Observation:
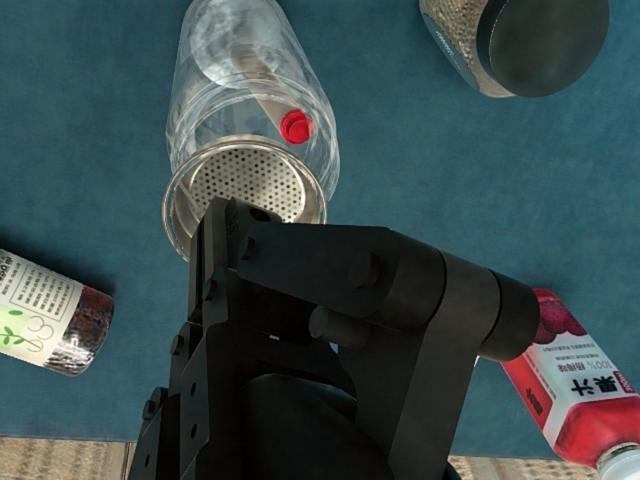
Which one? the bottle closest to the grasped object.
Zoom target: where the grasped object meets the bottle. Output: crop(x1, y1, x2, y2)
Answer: crop(80, 0, 370, 290)
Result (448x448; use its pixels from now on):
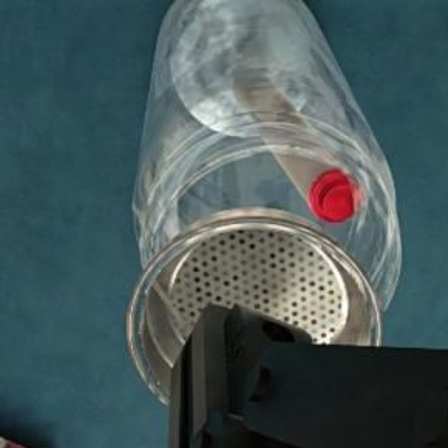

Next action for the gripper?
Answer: Swing the grasped object's rear end 3° right and 2° away from the camera, pivoting on its leading end. Move the grasped object 5.2 mm right. Then push it straight in.
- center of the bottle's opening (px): (275, 267)
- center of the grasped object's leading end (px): (257, 305)
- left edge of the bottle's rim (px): (157, 281)
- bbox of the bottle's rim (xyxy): [156, 153, 390, 364]
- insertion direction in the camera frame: [-0.16, -0.55, 0.82]
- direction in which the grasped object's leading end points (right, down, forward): [-0.10, -0.52, 0.85]
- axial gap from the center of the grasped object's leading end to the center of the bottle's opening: 15.8 mm
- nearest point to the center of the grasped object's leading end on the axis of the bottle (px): (281, 300)
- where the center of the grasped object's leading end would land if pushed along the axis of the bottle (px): (253, 271)
